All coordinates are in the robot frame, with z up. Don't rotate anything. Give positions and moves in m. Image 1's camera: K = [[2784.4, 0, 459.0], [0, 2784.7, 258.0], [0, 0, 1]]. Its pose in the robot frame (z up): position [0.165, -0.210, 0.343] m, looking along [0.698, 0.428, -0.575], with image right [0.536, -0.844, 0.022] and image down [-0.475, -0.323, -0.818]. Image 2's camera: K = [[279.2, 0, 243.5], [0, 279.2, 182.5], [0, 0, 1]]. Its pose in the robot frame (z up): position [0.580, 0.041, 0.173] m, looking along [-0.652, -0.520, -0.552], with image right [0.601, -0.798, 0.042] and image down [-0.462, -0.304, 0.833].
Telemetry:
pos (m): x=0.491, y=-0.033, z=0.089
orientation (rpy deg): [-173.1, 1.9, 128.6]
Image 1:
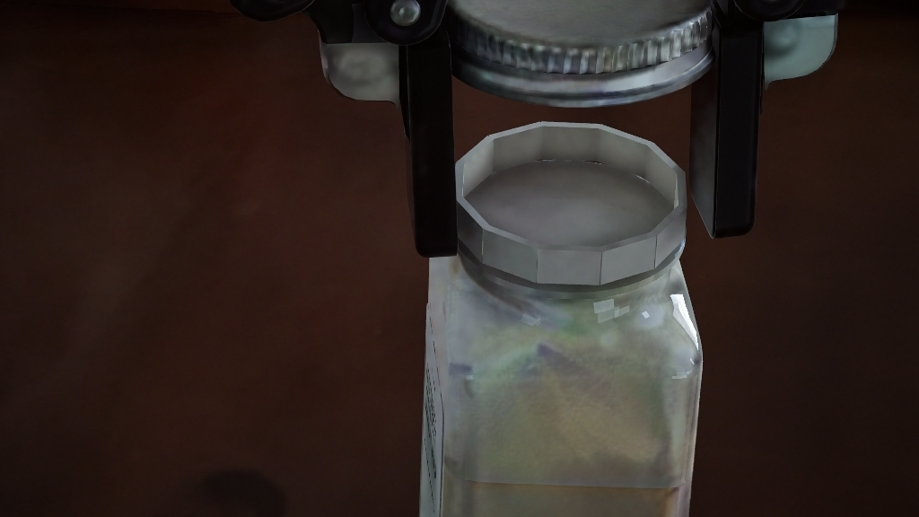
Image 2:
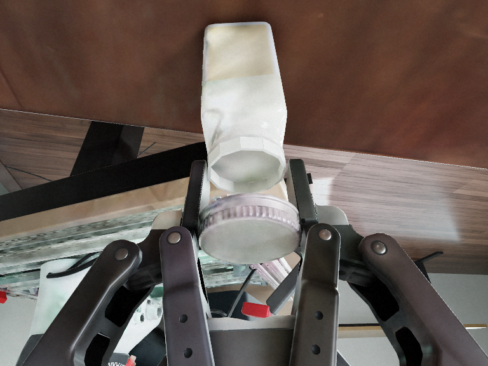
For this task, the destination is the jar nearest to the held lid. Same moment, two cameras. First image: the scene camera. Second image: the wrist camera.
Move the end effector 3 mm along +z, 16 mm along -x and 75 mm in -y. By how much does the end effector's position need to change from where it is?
x=-0.016, y=-0.075, z=0.003

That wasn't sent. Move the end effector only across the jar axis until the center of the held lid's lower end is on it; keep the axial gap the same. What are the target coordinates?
x=0.491, y=-0.033, z=0.089
